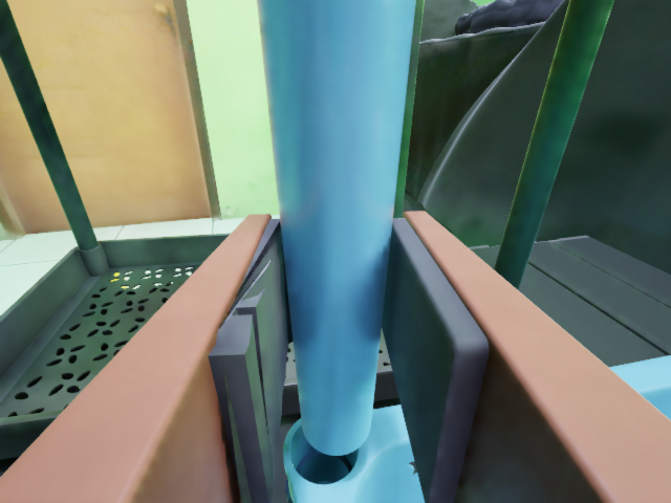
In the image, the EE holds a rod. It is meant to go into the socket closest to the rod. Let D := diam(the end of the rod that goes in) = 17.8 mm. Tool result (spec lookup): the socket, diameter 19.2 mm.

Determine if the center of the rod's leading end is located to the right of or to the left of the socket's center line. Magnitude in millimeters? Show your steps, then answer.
Bottom at (336, 423), socket at (324, 446)
Gap along the axis ≈ 14.2 mm
Pushed straight in, it lands at (335, 455)
Its miss has a component of 11.4 px to the right
Scale that way ≈ 3.56 px/mm
Offset = 11.4 / 3.56 = 3.2 mm
Answer: 3.2 mm right
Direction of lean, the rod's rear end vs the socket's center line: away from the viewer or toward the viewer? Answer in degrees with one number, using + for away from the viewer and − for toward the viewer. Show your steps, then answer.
If it were straight, the rod would be seen about 34° from end-on
It's seen about 34° from end-on
Its rear end leans 34 - 34 = 0°
Answer: 0
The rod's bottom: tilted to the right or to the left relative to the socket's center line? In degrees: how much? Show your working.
Bottom at (336, 423)
50 mm back along its center line: (336, 252)
If it were straight, that would be at (340, 253)
The difference has a component of 4.5 px to the left
At about 5.43 px/mm, that's 4.5 / 5.43 = 0.8 mm
Its rear end leans asin(0.8 / 50) = 1° that way, so its bottom points to the right
Answer: 1 degree right
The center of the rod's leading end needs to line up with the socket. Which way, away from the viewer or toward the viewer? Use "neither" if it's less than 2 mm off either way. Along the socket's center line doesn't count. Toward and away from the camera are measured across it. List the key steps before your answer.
Bottom at (336, 423), socket at (324, 446)
Gap along the axis ≈ 14.2 mm
Pushed straight in, it lands at (335, 455)
Its miss has a component of 9.1 px toward the viewer
Scale that way ≈ 3.6 px/mm
Offset = 9.1 / 3.6 = 2.5 mm
Answer: away
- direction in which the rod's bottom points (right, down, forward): [0.00, 0.88, 0.48]
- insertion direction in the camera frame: [-0.02, 0.88, 0.48]
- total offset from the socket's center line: 4.1 mm
